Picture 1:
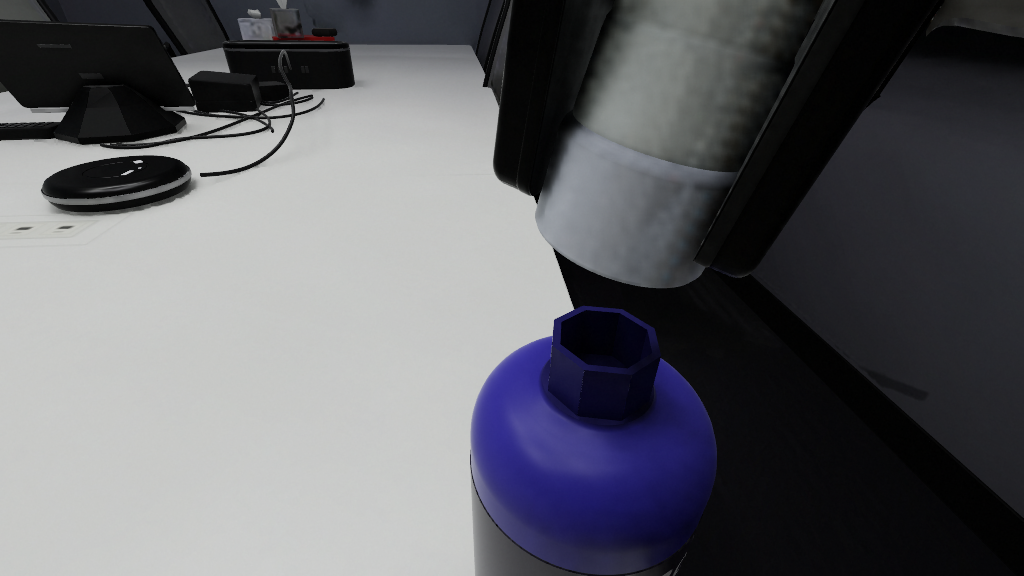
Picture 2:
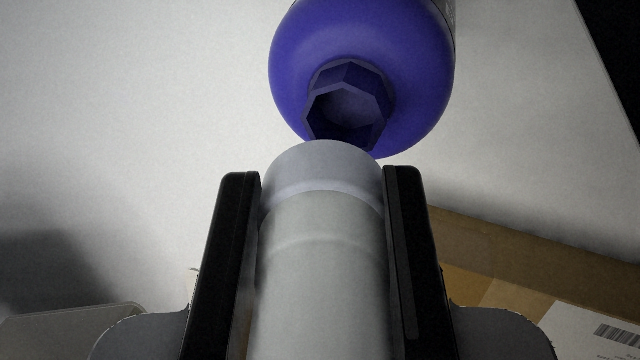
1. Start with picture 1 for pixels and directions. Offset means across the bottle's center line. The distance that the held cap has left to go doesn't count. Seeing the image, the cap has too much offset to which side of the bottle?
The left

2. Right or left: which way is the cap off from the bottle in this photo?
It's off to the left.

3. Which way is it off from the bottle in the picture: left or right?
Left

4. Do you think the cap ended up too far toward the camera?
Yes

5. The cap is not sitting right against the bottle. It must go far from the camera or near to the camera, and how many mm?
Far from the camera, by 3.9 mm.

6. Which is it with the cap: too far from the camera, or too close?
Too close to the camera, 3.9 mm.

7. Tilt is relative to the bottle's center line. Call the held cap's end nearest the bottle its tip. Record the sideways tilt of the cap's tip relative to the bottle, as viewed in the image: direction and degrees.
Left, 11°
